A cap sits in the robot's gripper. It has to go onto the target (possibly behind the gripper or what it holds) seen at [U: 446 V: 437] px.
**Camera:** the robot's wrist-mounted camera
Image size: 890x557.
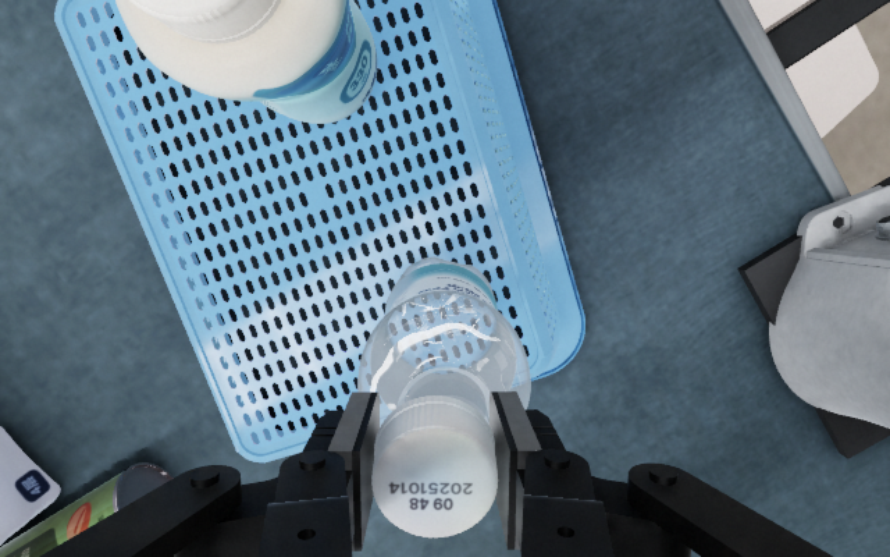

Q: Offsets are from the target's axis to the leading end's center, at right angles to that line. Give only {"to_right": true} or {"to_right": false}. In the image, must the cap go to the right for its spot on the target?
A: {"to_right": true}
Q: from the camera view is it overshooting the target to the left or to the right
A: to the left
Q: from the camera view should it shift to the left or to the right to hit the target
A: to the right
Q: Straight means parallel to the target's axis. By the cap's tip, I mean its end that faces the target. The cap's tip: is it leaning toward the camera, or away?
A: toward
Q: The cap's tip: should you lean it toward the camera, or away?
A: away
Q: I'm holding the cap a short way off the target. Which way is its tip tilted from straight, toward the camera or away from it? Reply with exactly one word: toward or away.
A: toward
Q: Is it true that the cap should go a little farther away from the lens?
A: Yes
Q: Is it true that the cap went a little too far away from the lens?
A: No
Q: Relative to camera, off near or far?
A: Near
